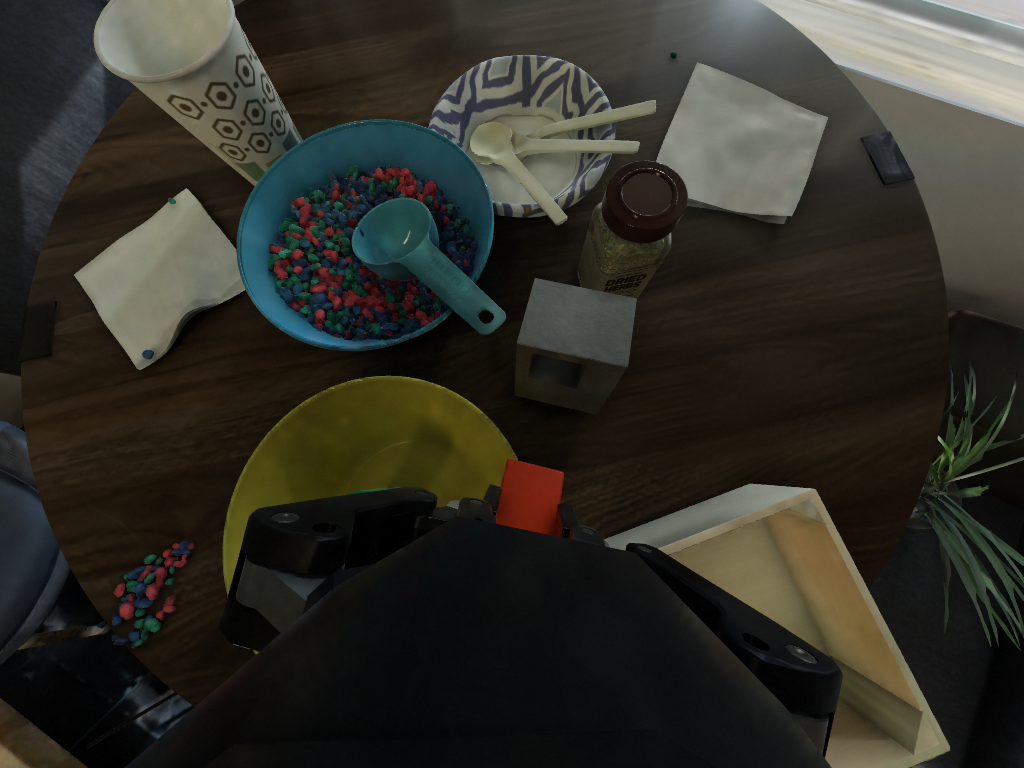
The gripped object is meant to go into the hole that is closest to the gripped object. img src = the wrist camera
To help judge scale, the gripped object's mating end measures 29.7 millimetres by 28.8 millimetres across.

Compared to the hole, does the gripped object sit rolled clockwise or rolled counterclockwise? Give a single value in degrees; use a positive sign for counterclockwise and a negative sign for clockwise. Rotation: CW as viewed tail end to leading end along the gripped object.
-1

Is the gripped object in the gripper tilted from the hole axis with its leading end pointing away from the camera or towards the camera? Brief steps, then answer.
If it were straight, the gripped object would be seen about 79° from end-on
It's seen about 65° from end-on
Its tail end leans 79 - 65 = 14° towards the camera, so its leading end points away from the camera
So: Away
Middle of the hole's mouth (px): [555, 371]
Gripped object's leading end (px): [532, 476]
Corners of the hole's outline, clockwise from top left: [531, 353], [586, 365], [576, 388], [528, 377]
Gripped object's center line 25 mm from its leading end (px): [522, 524]
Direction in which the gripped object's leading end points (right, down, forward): [0.21, -0.75, 0.62]
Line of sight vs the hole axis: 63°
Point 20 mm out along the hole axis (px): [548, 403]
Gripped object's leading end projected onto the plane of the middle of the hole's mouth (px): [554, 375]
